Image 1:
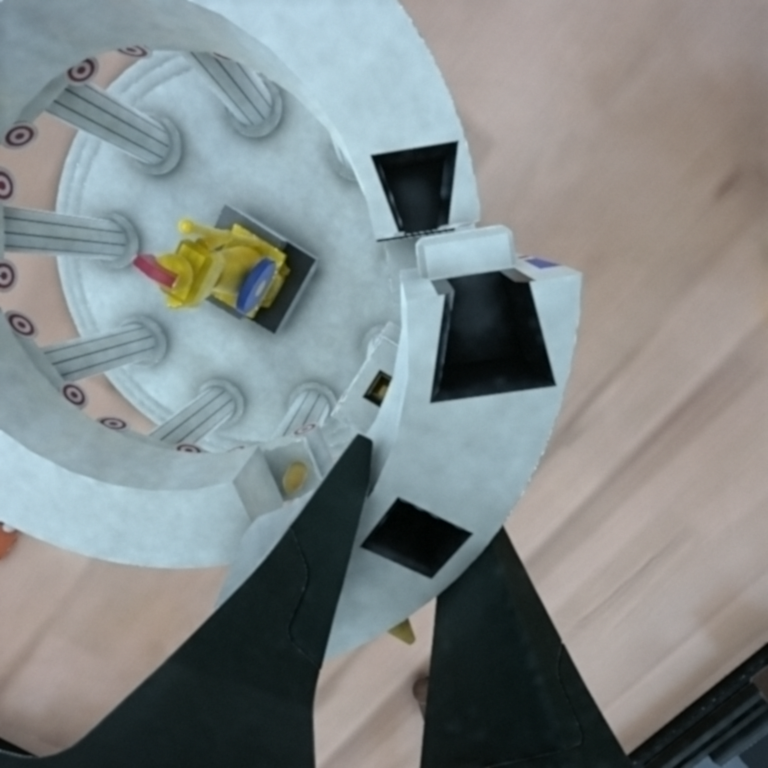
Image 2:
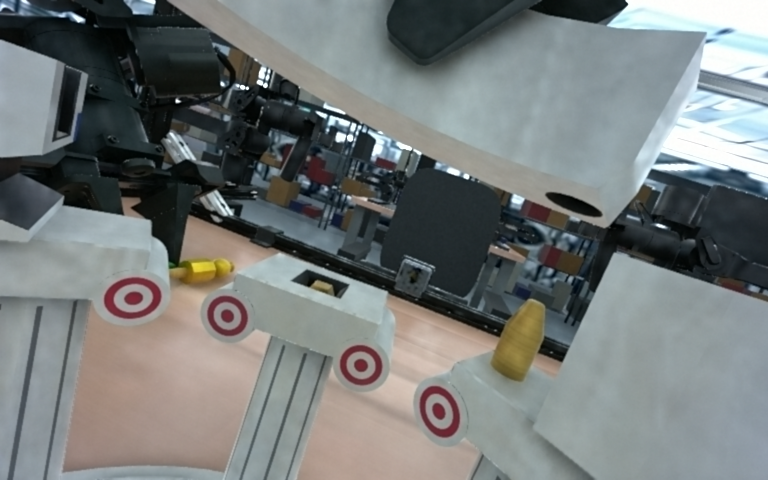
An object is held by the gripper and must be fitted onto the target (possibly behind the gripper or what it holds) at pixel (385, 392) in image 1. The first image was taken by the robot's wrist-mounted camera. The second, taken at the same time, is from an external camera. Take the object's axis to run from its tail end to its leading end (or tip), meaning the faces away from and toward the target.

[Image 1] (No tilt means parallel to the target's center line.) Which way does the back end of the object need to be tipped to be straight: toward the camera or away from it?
The back end needs to be tipped toward the camera.
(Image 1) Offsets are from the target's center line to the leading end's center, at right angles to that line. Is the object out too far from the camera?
Yes
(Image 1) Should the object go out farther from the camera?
No
